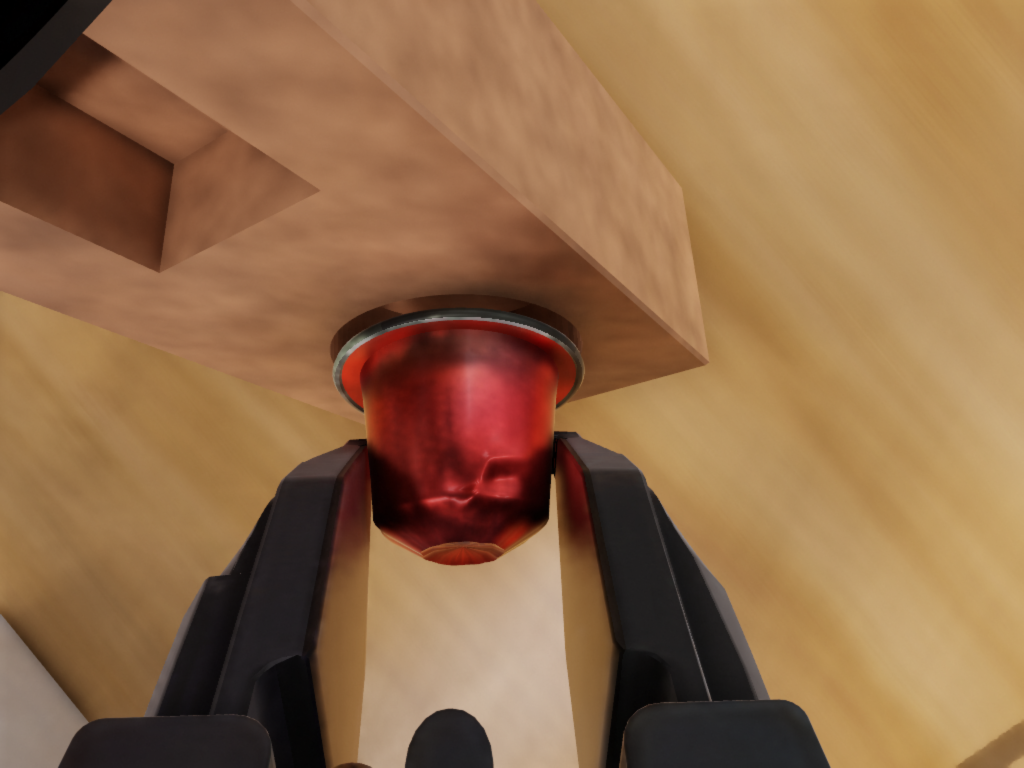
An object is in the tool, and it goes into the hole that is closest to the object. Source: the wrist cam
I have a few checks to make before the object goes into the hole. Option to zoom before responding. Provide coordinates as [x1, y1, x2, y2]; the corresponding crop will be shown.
[130, 110, 640, 620]
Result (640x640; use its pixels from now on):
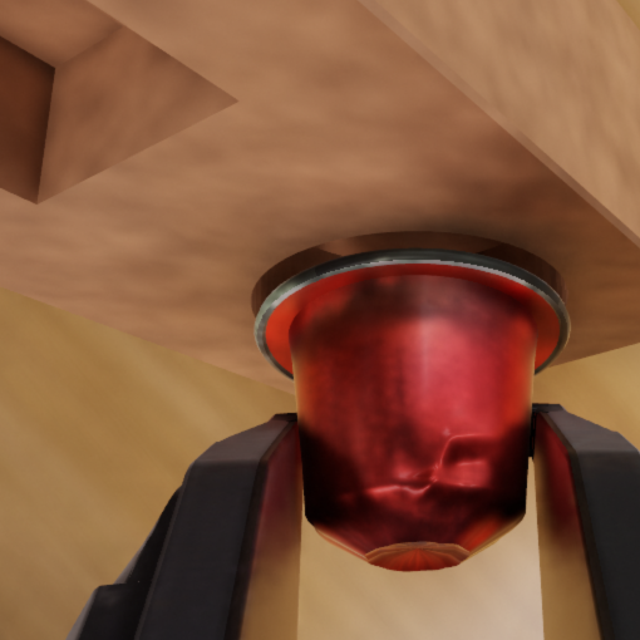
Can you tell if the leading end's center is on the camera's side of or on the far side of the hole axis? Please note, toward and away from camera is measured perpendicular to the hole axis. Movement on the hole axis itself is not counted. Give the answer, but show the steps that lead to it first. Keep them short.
Leading end at (414, 330), hole at (411, 307)
Gap along the axis ≈ 4.6 mm
Pushed straight in, it lands at (413, 296)
Its miss has a component of 11.4 px towards the camera
Scale that way ≈ 3.45 px/mm
Offset = 11.4 / 3.45 = 3.3 mm
=> camera's side
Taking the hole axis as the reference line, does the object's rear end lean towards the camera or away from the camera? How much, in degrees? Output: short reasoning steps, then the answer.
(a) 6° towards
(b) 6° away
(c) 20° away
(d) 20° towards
If it were straight, the object would be seen about 67° from end-on
It's seen about 61° from end-on
Its rear end leans 67 - 61 = 6° towards the camera, so its leading end points away from the camera
=> a
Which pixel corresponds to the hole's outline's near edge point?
(408, 231)
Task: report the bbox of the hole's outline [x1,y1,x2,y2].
[250, 231, 567, 364]
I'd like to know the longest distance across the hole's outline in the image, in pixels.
318 px
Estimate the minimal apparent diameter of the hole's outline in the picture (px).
133 px
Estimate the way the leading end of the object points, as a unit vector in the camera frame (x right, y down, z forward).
[-0.05, -0.88, 0.47]
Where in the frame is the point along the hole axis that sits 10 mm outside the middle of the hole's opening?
(413, 383)
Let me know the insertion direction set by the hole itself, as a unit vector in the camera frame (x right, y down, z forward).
[-0.05, -0.92, 0.38]
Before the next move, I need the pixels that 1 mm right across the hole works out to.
8.1
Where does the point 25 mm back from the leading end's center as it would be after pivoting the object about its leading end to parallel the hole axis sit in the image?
(419, 539)
